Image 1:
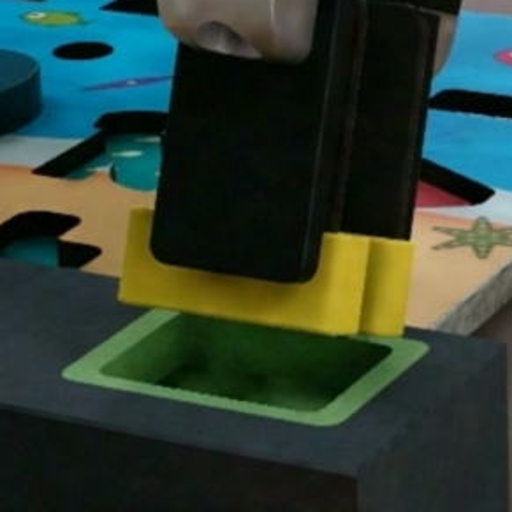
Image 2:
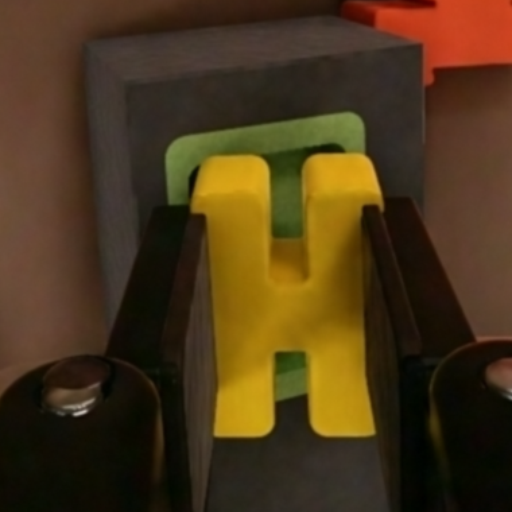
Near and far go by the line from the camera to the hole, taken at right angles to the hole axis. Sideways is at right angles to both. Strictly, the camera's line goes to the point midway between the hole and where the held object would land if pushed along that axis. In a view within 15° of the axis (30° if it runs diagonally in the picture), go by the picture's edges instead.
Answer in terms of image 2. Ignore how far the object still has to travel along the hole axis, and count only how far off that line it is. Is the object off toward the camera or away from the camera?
toward the camera

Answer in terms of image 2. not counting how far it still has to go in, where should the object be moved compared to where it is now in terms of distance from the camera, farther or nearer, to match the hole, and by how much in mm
farther, 2 mm

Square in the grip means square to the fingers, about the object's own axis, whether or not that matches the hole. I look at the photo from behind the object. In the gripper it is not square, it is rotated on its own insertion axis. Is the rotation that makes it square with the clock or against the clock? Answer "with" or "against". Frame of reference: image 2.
against

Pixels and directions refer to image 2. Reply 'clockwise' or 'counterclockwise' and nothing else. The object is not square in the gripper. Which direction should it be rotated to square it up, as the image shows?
counterclockwise

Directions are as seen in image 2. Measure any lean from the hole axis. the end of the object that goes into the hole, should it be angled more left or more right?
left

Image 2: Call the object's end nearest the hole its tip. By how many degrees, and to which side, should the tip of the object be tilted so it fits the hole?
18° to the left

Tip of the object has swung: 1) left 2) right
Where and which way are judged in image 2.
2
